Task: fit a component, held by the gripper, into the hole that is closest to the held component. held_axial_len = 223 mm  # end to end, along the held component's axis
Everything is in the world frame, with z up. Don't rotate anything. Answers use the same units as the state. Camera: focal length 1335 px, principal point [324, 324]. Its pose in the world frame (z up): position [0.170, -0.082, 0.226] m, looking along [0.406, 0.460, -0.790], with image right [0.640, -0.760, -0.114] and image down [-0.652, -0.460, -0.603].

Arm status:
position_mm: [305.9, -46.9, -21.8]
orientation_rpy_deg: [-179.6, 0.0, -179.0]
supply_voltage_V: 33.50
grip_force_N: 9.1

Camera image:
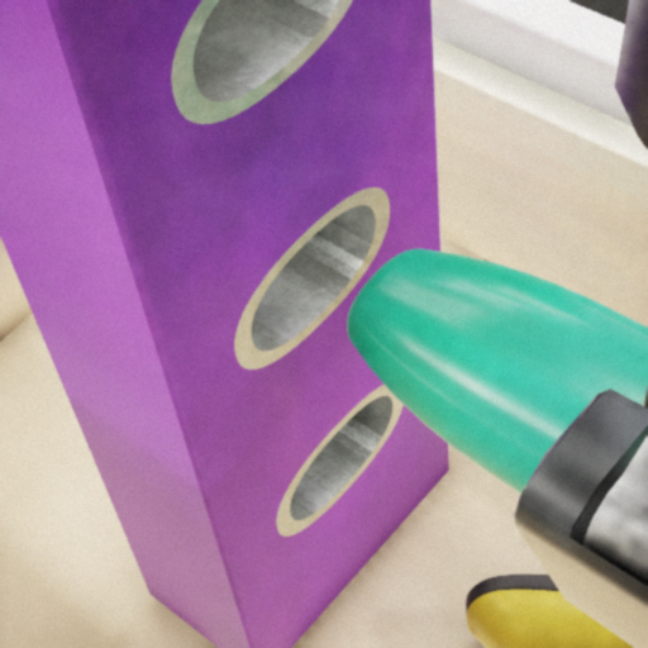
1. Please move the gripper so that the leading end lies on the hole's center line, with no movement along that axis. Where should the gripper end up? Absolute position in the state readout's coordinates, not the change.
[302.4, -46.9, -25.5]
